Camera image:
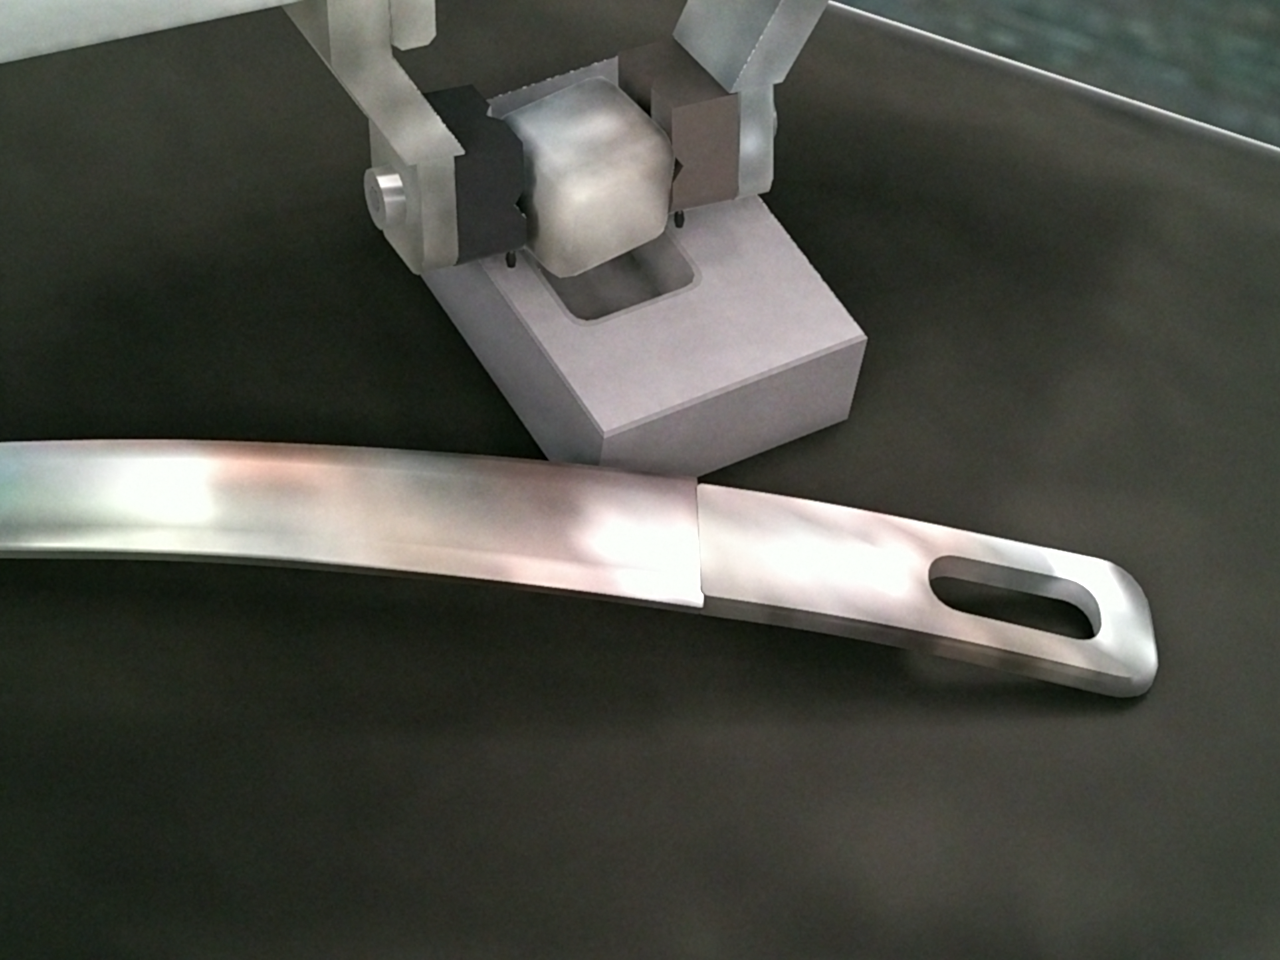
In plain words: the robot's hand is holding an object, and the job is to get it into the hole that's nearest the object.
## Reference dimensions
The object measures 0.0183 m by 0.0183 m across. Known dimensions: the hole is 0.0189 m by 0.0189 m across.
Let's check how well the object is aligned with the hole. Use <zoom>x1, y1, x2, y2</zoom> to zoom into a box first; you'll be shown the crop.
<zoom>360, 0, 740, 380</zoom>
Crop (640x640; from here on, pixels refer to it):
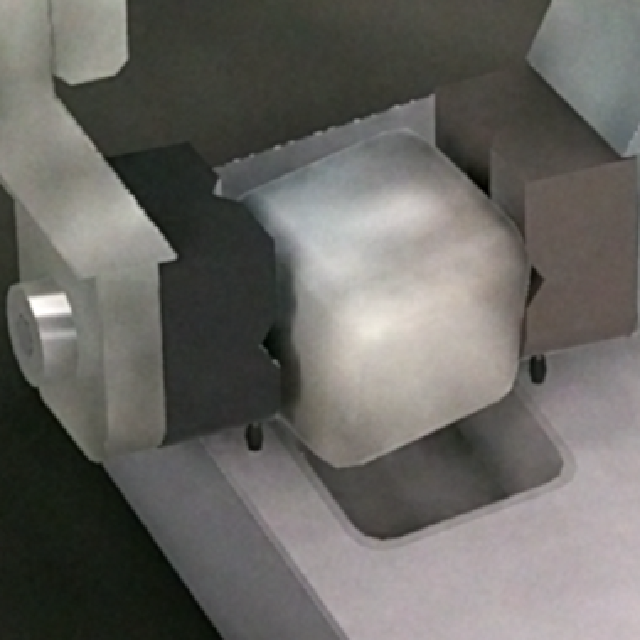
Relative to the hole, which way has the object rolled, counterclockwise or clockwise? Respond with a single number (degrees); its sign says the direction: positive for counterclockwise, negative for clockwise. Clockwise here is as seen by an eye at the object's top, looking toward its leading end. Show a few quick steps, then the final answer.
Across its leading end, its midline runs from (272, 424) to (453, 340)
Matched to the hole, that would run from (265, 416) to (460, 347)
So it's rolled about 6° counterclockwise
Final answer: 6
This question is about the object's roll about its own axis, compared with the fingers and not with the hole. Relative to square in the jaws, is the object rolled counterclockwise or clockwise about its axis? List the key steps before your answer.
Across its leading end, its midline runs from (272, 424) to (453, 340)
Square in the fingers, that would run from (259, 406) to (467, 357)
So it's rolled about 14° counterclockwise
Final answer: Counterclockwise
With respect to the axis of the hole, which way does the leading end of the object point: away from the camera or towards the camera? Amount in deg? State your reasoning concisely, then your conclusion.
If it were straight, the object would be seen about 43° from end-on
It's seen about 46° from end-on
Its top leans 46 - 43 = 3° away from the camera, so its leading end points towards the camera
Final answer: Towards, 3 deg
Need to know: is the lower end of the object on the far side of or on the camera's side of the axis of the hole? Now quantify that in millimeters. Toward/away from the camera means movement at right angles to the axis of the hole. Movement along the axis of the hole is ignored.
Far side, 0.2 mm
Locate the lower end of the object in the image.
(363, 381)
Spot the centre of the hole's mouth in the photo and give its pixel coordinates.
(413, 428)
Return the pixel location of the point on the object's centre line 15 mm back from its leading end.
(378, 242)
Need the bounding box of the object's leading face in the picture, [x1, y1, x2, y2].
[210, 278, 517, 488]
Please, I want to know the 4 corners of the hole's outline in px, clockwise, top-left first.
(251, 384), (455, 312), (576, 473), (369, 548)
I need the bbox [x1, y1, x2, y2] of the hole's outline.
[251, 312, 576, 548]
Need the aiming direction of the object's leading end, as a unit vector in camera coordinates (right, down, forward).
[-0.09, 0.67, 0.74]
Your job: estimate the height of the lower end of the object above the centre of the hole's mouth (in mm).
4.3 mm
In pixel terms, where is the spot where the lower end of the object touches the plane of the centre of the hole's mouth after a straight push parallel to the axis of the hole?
(358, 418)
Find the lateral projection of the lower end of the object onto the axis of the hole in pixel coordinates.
(419, 392)
